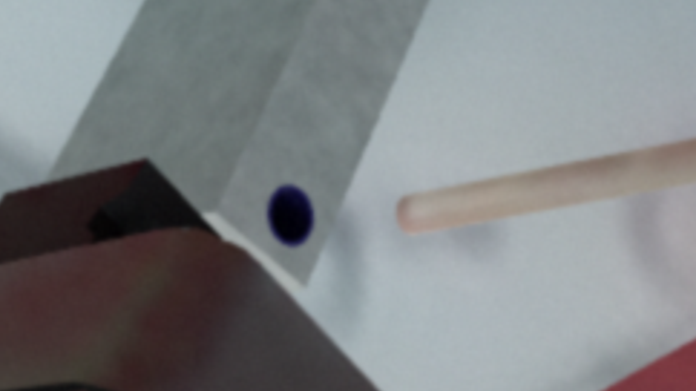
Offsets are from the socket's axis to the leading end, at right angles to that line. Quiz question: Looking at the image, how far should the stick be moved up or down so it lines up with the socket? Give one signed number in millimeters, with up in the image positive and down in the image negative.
+2.5 mm

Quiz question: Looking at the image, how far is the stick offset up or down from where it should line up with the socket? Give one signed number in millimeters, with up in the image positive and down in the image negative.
-2.5 mm

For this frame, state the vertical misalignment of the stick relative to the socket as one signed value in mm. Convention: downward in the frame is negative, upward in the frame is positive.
-2.5 mm
